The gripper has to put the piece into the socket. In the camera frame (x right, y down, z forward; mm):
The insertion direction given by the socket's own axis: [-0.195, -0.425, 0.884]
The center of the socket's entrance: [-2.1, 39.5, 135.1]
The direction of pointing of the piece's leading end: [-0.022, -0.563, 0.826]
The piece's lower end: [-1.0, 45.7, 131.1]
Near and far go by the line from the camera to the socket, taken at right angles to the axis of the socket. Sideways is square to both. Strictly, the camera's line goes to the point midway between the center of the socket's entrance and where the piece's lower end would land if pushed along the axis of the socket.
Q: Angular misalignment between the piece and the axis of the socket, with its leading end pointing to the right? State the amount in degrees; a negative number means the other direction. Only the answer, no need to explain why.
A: 11
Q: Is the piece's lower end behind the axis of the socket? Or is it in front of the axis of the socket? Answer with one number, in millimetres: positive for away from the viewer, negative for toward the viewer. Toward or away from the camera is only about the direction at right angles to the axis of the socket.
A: 3.8
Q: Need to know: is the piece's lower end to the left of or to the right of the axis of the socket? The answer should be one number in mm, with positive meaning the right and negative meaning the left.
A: -0.8
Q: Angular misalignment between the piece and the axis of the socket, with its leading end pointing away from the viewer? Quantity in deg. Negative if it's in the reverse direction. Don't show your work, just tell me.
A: -7
